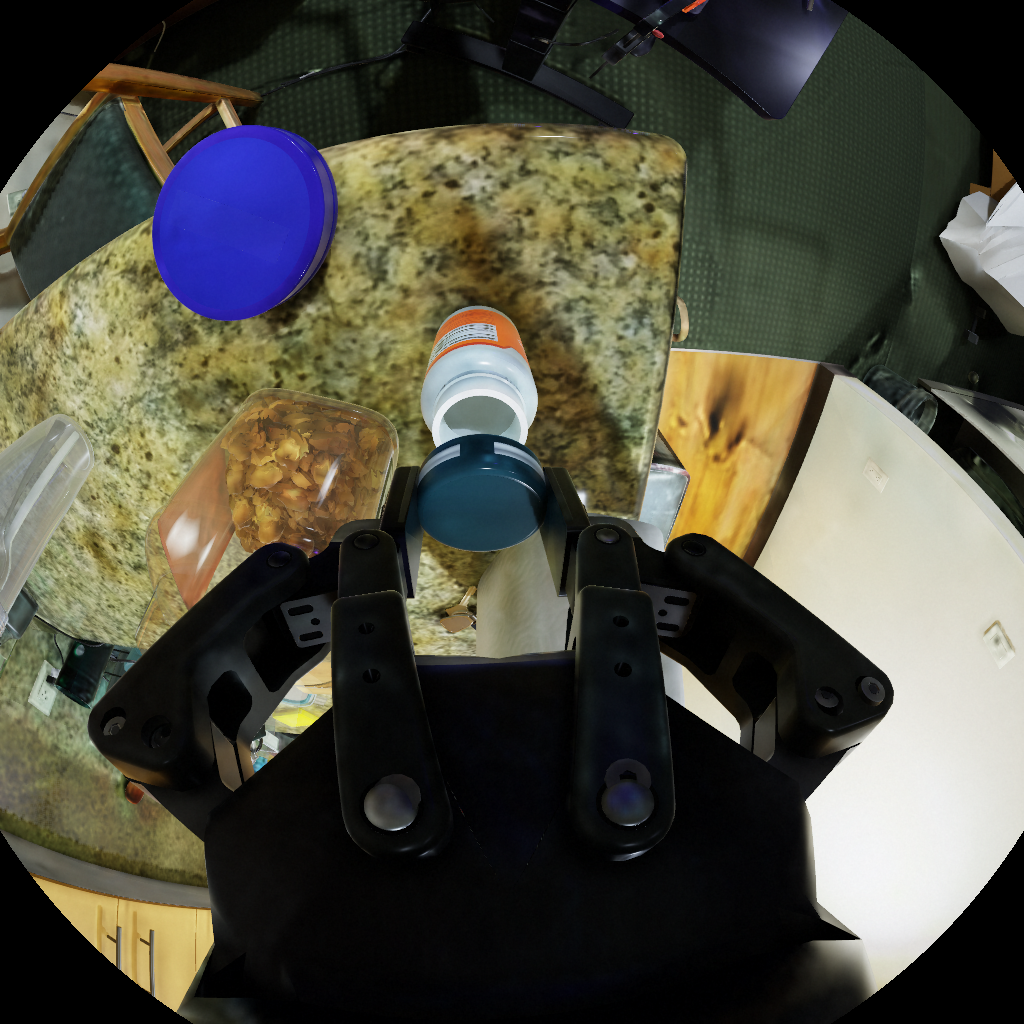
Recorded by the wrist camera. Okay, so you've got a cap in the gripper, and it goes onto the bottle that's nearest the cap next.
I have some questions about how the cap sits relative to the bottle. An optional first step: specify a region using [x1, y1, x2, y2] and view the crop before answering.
[340, 310, 620, 590]
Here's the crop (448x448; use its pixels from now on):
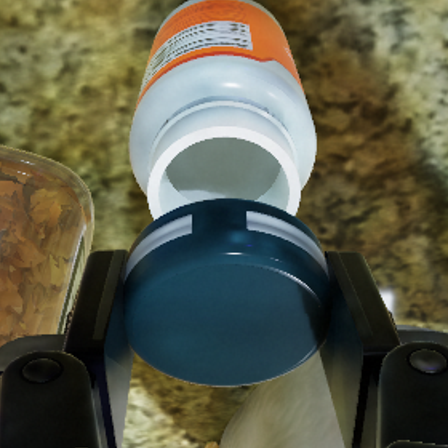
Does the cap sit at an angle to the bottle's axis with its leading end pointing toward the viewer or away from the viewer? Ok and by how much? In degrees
9° toward
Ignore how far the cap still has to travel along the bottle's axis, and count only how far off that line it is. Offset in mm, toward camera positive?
2.6 mm
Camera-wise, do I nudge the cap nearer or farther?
farther
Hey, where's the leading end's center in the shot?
x=225, y=273
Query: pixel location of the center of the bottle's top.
x=224, y=195
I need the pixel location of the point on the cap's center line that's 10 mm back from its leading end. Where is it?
x=227, y=313
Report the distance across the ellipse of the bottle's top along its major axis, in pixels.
153
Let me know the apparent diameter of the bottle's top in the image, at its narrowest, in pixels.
131
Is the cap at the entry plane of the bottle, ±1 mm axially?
no
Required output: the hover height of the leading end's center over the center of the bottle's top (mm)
33.9
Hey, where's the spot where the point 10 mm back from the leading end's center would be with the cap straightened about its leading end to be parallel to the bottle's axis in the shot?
x=227, y=307
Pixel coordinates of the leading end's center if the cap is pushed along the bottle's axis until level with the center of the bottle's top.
x=222, y=186
